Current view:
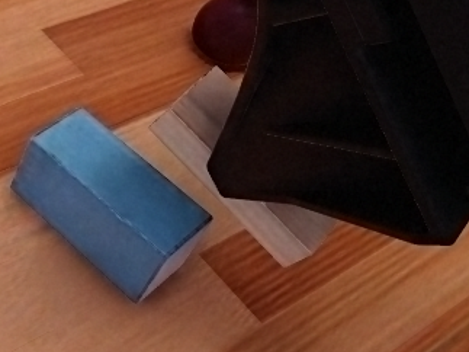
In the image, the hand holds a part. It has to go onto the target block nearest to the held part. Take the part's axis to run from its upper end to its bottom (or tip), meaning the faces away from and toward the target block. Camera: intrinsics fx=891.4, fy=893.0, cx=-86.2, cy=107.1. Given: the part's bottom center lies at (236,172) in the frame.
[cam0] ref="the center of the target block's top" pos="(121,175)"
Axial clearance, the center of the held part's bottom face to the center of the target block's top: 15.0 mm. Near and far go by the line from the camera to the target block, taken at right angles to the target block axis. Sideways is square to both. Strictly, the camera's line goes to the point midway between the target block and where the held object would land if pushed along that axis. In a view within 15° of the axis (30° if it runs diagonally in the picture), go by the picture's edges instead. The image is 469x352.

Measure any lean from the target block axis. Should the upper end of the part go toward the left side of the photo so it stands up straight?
Yes

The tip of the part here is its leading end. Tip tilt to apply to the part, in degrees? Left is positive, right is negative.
-14°

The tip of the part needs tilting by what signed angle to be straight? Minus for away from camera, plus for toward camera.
+10°

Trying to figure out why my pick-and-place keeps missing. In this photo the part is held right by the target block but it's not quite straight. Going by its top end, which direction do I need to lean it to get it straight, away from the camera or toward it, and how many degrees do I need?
Away from the camera, 10°

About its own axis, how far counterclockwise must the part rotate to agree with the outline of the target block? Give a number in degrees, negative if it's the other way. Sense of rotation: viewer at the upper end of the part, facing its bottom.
-6

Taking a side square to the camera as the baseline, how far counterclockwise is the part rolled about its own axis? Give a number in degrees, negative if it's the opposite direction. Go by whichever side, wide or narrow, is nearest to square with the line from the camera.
+10
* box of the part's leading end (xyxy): [146, 84, 325, 268]
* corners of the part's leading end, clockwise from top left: (146,128), (193,84), (325,216), (283,268)
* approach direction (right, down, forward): [-0.17, 0.68, 0.71]
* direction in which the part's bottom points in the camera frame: [-0.26, 0.44, 0.86]
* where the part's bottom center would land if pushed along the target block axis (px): (217,201)
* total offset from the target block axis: 33 mm
